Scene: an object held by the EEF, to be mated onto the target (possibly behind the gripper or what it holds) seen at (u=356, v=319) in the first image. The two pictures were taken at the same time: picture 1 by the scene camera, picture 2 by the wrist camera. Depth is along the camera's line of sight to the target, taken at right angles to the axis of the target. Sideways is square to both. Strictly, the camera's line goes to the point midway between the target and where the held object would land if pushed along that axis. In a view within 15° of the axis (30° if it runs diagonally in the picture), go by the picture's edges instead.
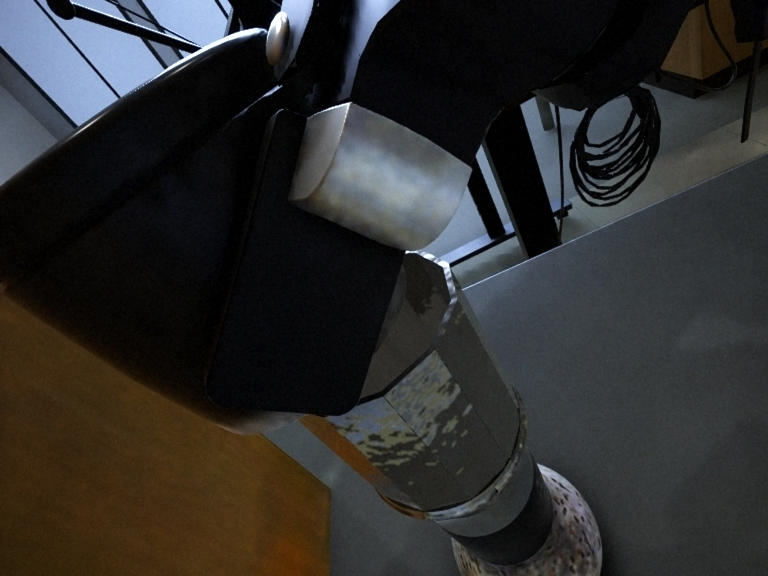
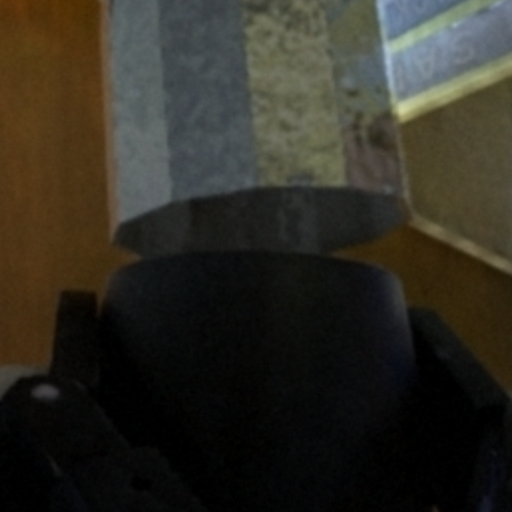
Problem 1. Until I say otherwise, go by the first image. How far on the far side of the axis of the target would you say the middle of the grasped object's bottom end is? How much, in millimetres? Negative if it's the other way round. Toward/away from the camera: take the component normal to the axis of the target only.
-1

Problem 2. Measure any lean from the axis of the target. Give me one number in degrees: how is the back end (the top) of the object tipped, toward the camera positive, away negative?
-5°

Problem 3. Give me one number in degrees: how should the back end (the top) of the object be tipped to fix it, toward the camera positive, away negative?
+5°

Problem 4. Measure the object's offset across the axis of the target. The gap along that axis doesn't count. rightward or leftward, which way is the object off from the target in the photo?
leftward
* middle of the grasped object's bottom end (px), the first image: [309, 331]
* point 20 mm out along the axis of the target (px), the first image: [309, 257]
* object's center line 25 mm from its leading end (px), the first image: [229, 248]
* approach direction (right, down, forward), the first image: [0.46, 0.69, 0.56]
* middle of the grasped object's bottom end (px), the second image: [248, 281]
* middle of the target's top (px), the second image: [258, 233]
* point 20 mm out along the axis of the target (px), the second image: [270, 350]
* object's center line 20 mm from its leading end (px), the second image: [249, 394]
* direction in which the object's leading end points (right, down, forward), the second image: [0.05, -0.97, 0.25]
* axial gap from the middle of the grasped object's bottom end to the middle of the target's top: 6 mm
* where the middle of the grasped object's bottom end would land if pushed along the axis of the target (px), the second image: [245, 248]
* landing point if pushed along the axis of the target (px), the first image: [324, 348]
